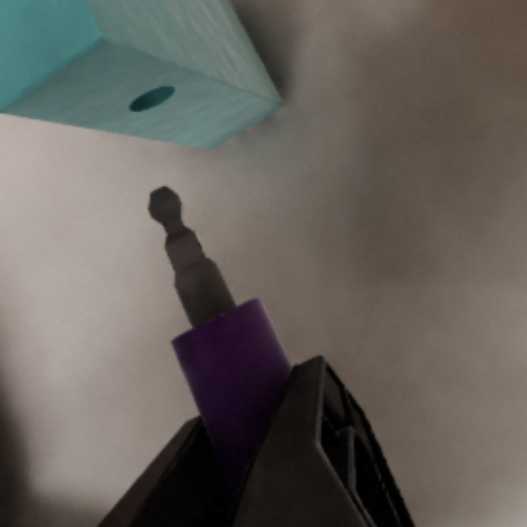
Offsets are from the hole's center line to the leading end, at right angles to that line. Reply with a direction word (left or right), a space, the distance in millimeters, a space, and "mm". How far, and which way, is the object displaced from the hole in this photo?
left 6.2 mm

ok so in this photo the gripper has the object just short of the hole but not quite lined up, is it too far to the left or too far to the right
too far to the left

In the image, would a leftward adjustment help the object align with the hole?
No

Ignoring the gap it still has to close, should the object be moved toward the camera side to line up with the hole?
No

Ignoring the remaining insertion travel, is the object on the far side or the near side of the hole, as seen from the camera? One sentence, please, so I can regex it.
It is on the near side.

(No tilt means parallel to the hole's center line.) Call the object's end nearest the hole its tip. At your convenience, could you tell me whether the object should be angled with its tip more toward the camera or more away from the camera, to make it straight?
Away

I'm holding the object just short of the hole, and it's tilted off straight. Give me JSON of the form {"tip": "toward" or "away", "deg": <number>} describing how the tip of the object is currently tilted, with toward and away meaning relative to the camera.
{"tip": "toward", "deg": 3}

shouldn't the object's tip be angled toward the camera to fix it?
no
